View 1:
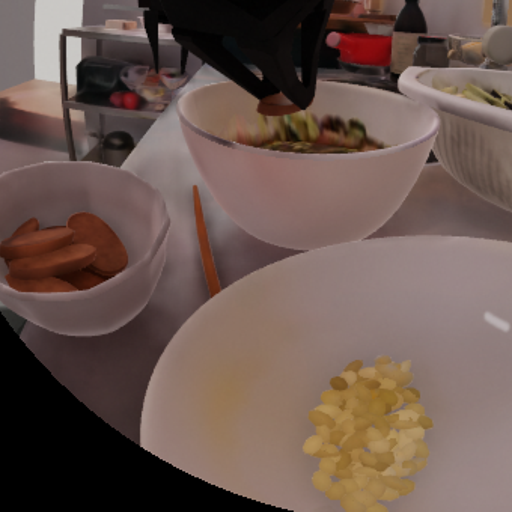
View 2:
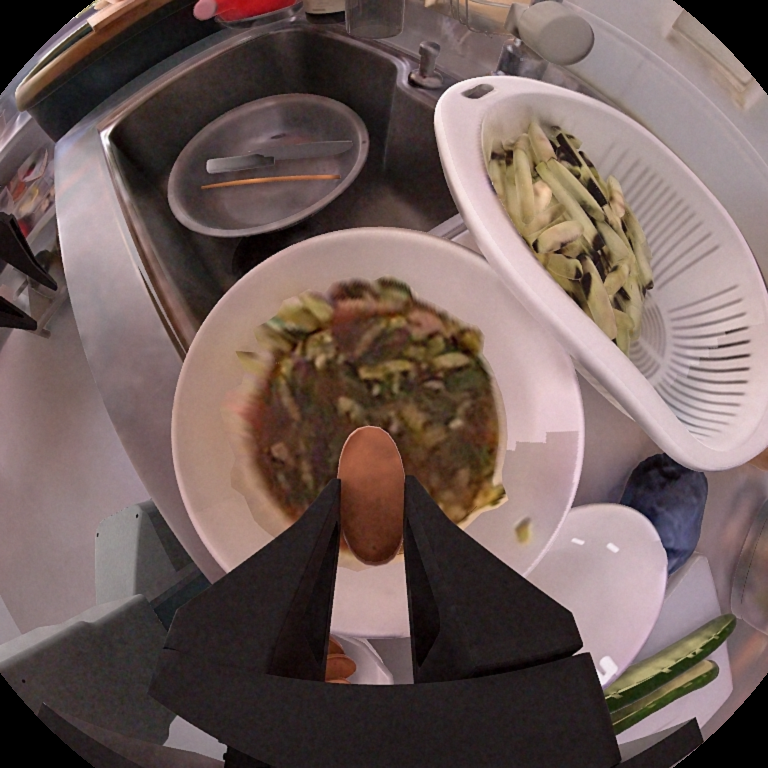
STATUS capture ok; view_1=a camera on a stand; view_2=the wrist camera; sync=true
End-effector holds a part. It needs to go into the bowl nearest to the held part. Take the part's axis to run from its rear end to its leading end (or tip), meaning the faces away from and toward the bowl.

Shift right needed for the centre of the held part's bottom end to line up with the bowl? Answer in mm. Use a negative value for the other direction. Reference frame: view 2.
2.0
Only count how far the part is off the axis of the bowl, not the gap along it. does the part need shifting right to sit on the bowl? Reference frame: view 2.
yes
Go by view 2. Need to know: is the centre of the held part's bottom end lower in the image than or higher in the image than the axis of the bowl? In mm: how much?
lower, 24.8 mm
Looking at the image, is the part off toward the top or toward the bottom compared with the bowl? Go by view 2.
It's off toward the bottom of the image.
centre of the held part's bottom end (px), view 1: (286, 106)
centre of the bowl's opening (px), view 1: (308, 104)
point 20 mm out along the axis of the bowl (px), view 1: (309, 75)
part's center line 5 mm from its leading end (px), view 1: (286, 98)
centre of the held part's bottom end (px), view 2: (372, 501)
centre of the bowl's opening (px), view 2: (378, 433)
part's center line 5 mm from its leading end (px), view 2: (372, 503)
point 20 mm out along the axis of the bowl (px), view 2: (378, 433)
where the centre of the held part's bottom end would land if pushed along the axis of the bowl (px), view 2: (372, 499)
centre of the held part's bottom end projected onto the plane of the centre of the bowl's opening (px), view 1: (286, 111)
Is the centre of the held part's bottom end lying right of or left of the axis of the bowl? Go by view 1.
left
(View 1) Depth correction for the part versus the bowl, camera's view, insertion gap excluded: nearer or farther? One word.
farther
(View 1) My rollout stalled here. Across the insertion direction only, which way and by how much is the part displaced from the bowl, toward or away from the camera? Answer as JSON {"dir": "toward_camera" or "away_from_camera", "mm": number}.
{"dir": "toward_camera", "mm": 20.2}
